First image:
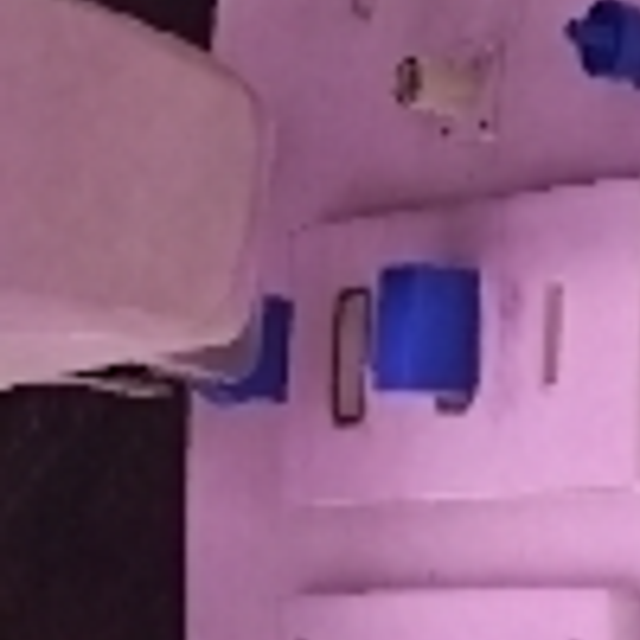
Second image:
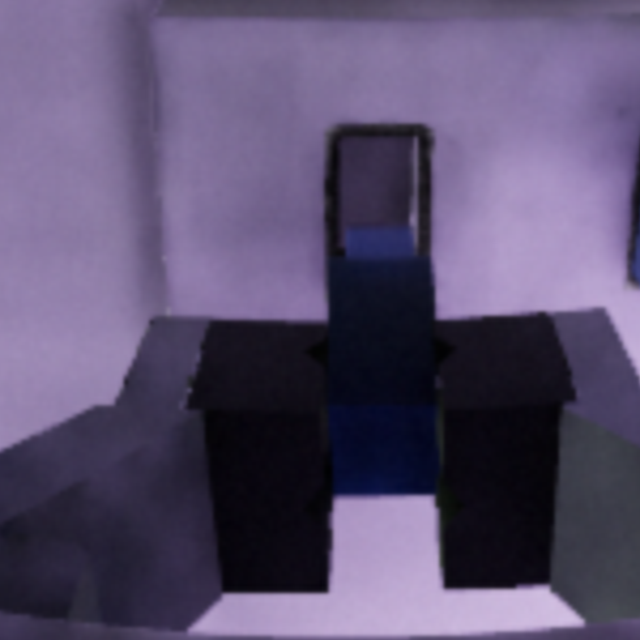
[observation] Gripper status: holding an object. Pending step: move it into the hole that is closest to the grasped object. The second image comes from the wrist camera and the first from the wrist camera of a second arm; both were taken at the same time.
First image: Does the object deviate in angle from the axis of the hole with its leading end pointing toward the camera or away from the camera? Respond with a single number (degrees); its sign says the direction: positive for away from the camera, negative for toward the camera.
-1.8
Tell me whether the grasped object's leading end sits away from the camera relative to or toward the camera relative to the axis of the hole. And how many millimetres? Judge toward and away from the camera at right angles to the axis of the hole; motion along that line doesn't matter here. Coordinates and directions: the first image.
0 mm
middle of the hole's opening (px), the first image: [349, 356]
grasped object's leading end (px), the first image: [281, 352]
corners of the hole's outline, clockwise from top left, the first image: [339, 298], [365, 295], [360, 415], [335, 417]
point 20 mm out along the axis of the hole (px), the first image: [267, 348]
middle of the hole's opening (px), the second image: [378, 218]
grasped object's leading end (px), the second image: [382, 300]
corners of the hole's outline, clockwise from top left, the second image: [338, 137], [420, 136], [415, 293], [339, 293]
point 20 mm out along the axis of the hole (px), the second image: [385, 315]
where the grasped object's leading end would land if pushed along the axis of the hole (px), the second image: [376, 222]
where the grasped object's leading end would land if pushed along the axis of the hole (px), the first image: [349, 359]
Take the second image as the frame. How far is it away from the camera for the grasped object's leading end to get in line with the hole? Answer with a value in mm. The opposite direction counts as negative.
0
